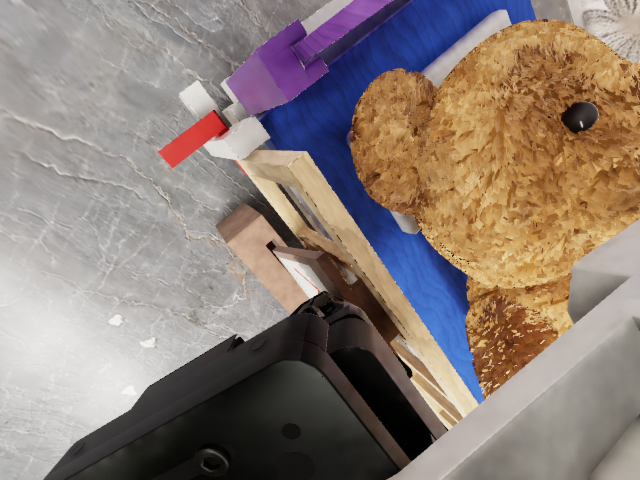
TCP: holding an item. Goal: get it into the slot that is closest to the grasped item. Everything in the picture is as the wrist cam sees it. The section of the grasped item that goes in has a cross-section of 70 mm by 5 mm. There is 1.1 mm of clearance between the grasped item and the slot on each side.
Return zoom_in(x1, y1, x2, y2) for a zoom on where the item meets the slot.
zoom_in(180, 210, 340, 370)
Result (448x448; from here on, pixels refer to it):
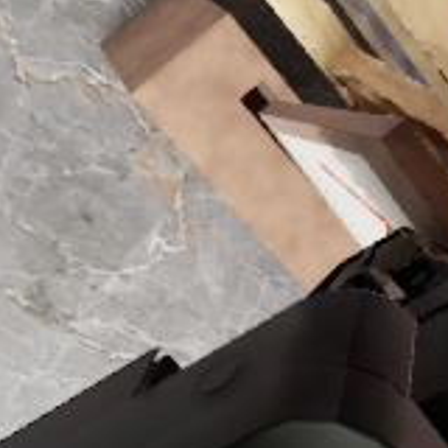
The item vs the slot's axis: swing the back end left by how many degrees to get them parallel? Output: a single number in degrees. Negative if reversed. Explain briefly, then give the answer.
Leading end at (358, 228)
10 mm back along its center line: (371, 234)
If it were straight, that would be at (374, 244)
The difference has a component of 1.9 px left
At about 4.33 px/mm, that's 1.9 / 4.33 = 0.4 mm
Its back end leans asin(0.4 / 10) = 2° that way, so its leading end points right
So: -2
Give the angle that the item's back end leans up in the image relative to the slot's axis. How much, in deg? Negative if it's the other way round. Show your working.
Leading end at (358, 228)
10 mm back along its center line: (371, 234)
If it were straight, that would be at (374, 244)
The difference has a component of 9.1 px up in the image
At about 4.28 px/mm, that's 9.1 / 4.28 = 2.1 mm
Its back end leans asin(2.1 / 10) = 12° that way, so its leading end points down in the image
So: 12
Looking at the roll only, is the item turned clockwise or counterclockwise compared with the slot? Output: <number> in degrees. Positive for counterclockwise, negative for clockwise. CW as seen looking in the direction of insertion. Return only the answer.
-4
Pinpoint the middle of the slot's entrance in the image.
(340, 195)
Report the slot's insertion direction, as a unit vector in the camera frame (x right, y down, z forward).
[-0.38, -0.22, 0.90]
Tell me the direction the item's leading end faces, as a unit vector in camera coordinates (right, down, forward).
[-0.33, -0.02, 0.94]
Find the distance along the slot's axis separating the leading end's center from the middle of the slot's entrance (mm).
21.0
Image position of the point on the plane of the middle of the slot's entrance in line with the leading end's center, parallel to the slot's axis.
(327, 198)
